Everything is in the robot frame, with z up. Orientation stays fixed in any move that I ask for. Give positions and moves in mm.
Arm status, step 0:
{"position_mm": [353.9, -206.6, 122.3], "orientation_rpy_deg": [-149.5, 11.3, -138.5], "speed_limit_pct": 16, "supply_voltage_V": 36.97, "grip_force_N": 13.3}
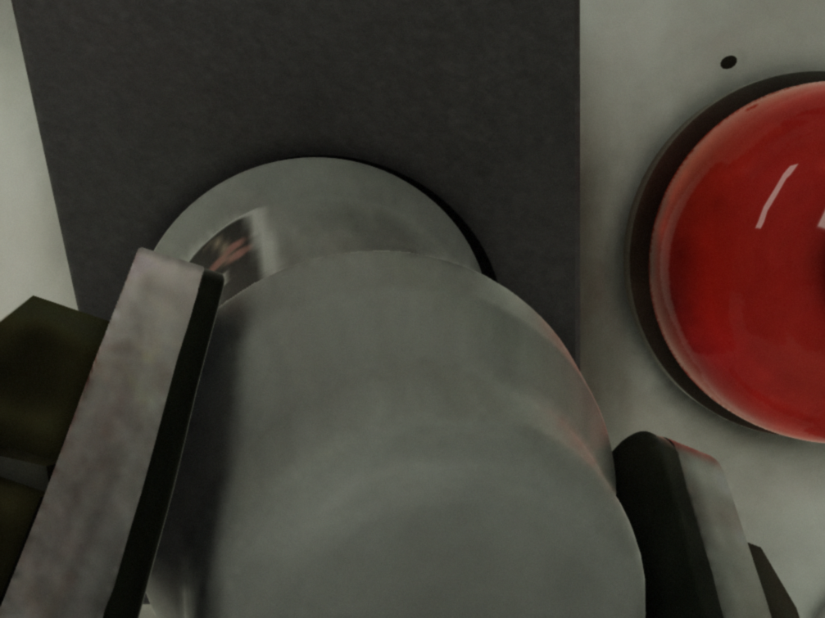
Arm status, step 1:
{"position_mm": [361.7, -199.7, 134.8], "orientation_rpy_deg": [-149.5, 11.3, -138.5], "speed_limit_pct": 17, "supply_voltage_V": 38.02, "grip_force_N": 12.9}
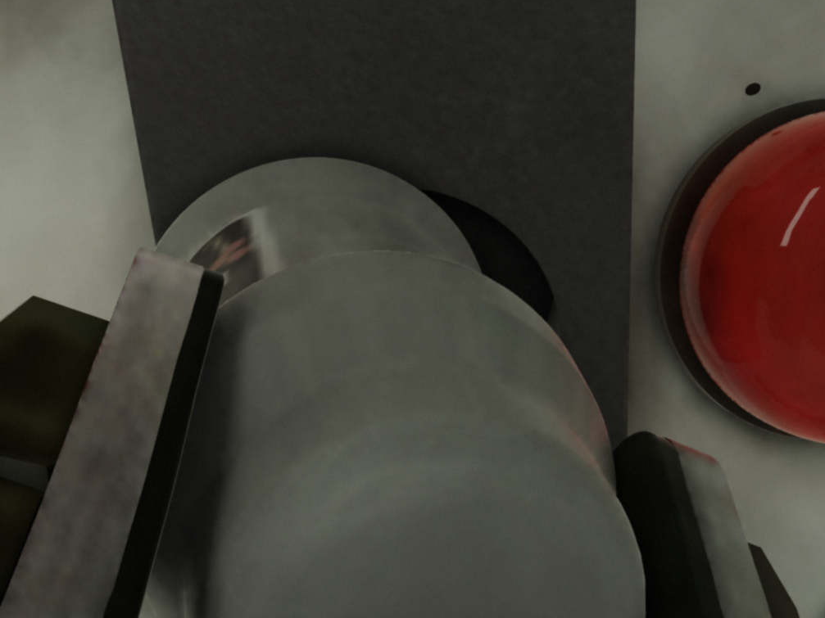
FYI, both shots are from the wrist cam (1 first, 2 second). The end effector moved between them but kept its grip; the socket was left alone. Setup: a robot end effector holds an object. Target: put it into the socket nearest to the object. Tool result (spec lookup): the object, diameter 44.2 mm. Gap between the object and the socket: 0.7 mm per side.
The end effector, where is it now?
[361.7, -199.7, 134.8]
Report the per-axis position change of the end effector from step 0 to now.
[7.8, 6.9, 12.5]
